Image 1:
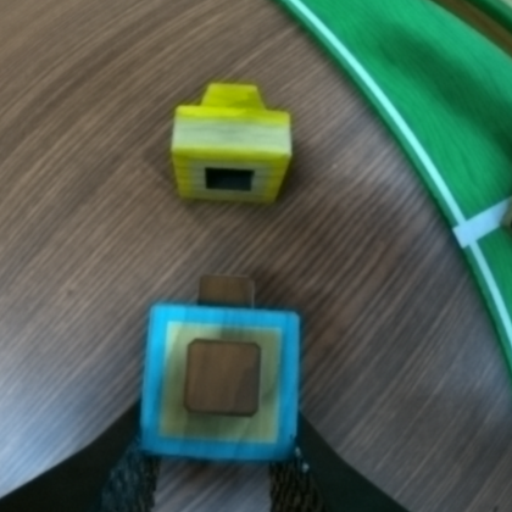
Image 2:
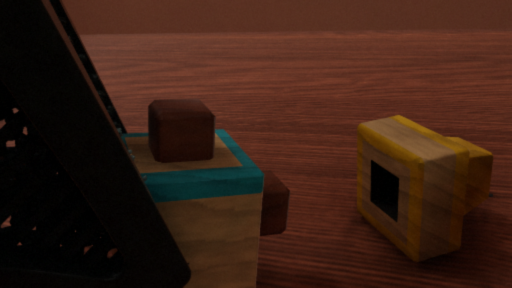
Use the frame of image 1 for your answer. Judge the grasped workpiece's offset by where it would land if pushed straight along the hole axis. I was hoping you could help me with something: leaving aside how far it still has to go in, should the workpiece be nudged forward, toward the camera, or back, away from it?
back

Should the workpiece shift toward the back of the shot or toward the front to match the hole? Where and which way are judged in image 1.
Toward the back

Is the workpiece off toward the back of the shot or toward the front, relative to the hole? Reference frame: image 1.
Toward the front

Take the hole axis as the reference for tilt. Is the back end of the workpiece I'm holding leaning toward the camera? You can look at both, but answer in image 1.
Yes.
